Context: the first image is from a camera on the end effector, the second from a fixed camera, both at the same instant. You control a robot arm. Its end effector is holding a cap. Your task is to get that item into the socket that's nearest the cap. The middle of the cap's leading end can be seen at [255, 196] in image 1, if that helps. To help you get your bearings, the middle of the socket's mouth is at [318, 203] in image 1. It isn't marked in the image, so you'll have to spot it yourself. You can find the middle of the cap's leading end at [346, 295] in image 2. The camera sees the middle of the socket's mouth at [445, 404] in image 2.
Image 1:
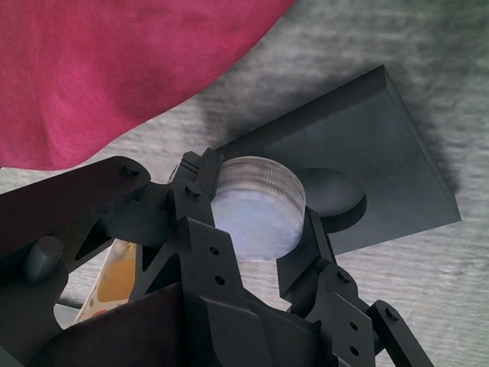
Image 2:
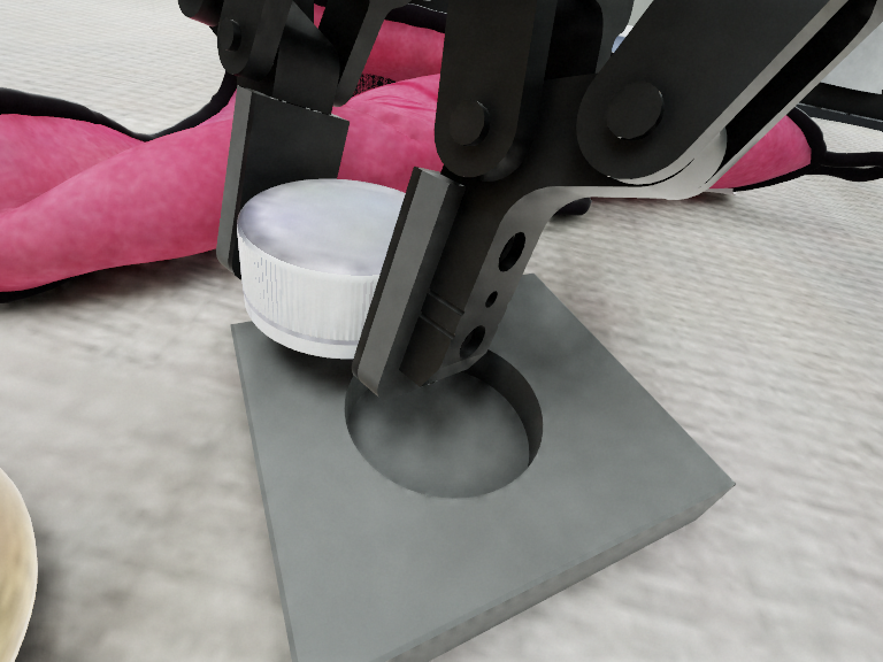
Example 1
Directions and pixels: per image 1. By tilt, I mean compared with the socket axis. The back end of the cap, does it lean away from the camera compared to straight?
No
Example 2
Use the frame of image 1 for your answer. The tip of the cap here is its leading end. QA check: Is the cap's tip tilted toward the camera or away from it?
The tip is tilted 3° away from the camera.
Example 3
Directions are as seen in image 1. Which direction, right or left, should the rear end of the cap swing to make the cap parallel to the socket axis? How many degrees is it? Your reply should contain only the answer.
left, 1°
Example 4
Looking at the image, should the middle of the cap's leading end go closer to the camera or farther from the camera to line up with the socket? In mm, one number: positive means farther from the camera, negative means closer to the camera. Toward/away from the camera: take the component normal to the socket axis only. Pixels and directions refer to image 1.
12
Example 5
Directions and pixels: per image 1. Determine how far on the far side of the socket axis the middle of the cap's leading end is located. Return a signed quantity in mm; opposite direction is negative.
-12
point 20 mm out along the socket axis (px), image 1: [316, 239]
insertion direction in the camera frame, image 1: [0.17, -0.68, 0.71]
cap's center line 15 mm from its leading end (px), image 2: [349, 231]
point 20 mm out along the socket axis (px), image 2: [461, 333]
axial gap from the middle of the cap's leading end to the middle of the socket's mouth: 12 mm
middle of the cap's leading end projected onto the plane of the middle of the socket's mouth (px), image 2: [347, 336]
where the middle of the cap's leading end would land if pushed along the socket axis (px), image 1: [259, 176]
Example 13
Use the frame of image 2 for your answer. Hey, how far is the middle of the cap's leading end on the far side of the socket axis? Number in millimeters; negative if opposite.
17
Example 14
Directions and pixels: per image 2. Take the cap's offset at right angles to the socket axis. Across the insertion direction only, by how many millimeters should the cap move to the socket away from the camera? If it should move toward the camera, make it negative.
-17 mm
